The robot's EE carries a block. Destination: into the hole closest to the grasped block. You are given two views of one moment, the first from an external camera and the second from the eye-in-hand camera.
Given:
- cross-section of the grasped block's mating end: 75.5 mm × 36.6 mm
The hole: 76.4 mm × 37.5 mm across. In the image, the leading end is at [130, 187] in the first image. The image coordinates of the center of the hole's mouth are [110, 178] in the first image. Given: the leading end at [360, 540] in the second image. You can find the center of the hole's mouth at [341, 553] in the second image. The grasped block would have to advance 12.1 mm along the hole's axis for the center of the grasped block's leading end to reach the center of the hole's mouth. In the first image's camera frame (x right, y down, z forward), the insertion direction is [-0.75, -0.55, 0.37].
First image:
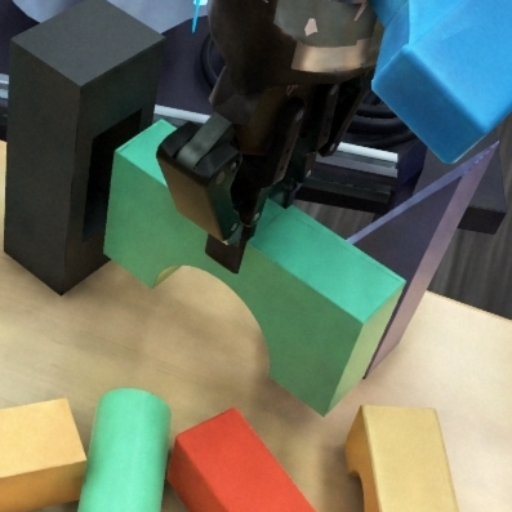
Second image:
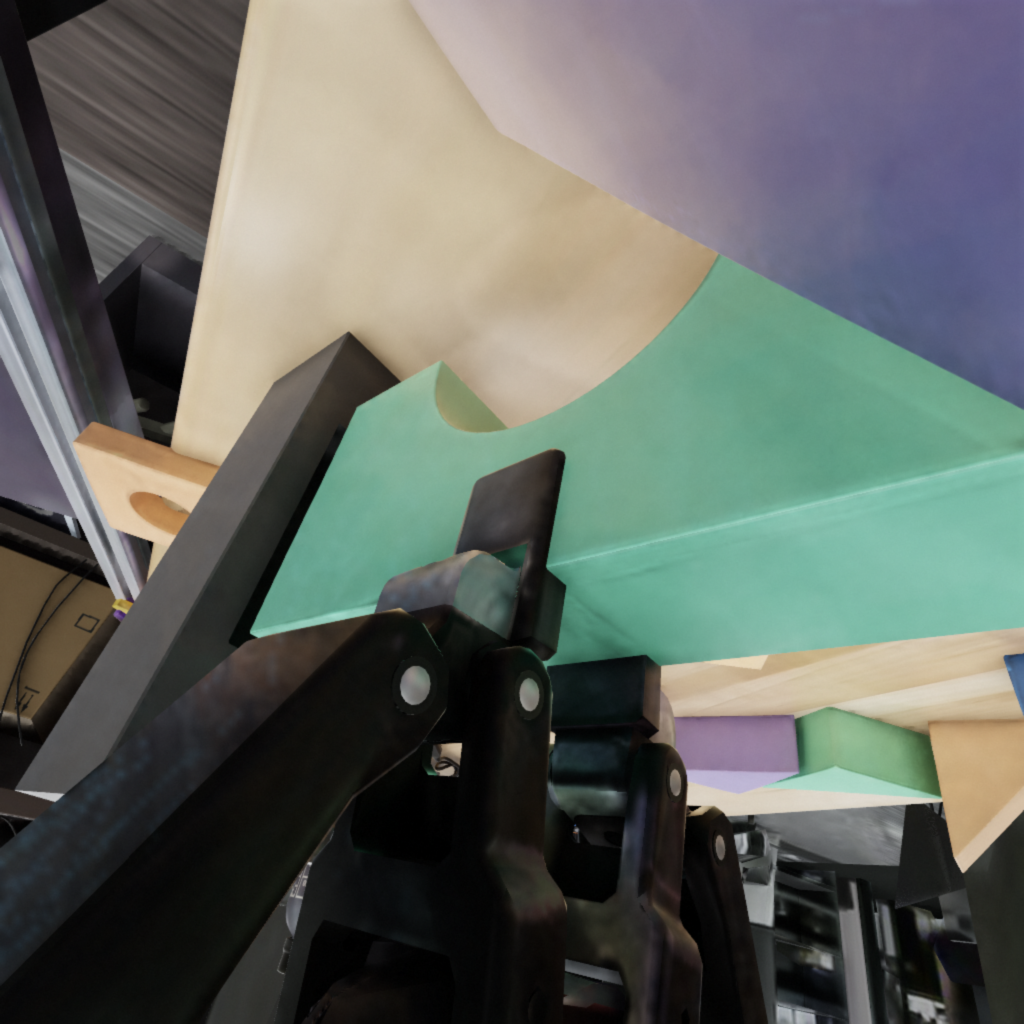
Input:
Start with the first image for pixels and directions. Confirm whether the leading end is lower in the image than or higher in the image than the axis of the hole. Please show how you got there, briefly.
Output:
Leading end at [130, 187], hole at [110, 178]
Gap along the axis ≈ 12.1 mm
Pushed straight in, it lands at [114, 175]
Its miss has a component of 3.9 px up in the image
Scale that way ≈ 1.88 px/mm
Offset = 3.9 / 1.88 = 2.1 mm
Answer: Higher
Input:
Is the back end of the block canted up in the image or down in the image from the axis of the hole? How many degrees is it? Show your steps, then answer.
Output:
Leading end at [130, 187]
50 mm back along its center line: [202, 237]
If it were straight, that would be at [202, 238]
The difference has a component of 0.2 px up in the image
At about 1.95 px/mm, that's 0.2 / 1.95 = 0.1 mm
Its back end leans asin(0.1 / 50) = 0° that way
Answer: 0 degrees
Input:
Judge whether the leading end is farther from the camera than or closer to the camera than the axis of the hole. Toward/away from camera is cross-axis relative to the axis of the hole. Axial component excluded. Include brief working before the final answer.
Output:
The first image: leading end at [130, 187], hole at [110, 178]
The second image: leading end at [360, 540], hole at [341, 553]
Let g be the gap along the axis, d the offset away from the first image's camera, and s the offset downward in the first image
s ≈ -2.1 mm
In the first image it looks 11.5 mm out along the axis: 0.89 g + 0.45 d = 11.5
In the second image it looks -1.8 mm across the axis (down is positive): -0.99 d + 0.12 s = -1.8
Solving: g = 12.1 mm, d = 1.6 mm
Answer: Farther
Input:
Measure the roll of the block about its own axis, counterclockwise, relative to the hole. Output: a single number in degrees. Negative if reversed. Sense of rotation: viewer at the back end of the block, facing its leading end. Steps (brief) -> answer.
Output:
Across its leading end, its midline runs from [107, 203] to [153, 171]
Matched to the hole, that would run from [107, 203] to [153, 172]
So it's rolled about 1° counterclockwise
Answer: 1
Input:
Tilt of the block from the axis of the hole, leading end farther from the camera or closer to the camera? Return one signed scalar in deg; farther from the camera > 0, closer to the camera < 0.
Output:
0
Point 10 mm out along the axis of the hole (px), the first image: [124, 187]
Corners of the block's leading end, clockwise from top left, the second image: [356, 406], [437, 476], [365, 693], [247, 633]
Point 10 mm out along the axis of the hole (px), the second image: [362, 546]
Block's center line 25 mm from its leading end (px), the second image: [421, 520]
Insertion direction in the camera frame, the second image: [-0.78, 0.25, 0.58]
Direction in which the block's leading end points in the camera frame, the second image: [-0.78, 0.24, 0.58]
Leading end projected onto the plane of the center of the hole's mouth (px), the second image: [334, 549]
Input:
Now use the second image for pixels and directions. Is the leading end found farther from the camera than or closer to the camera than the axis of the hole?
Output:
Closer
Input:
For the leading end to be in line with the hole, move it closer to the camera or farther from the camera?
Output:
Farther
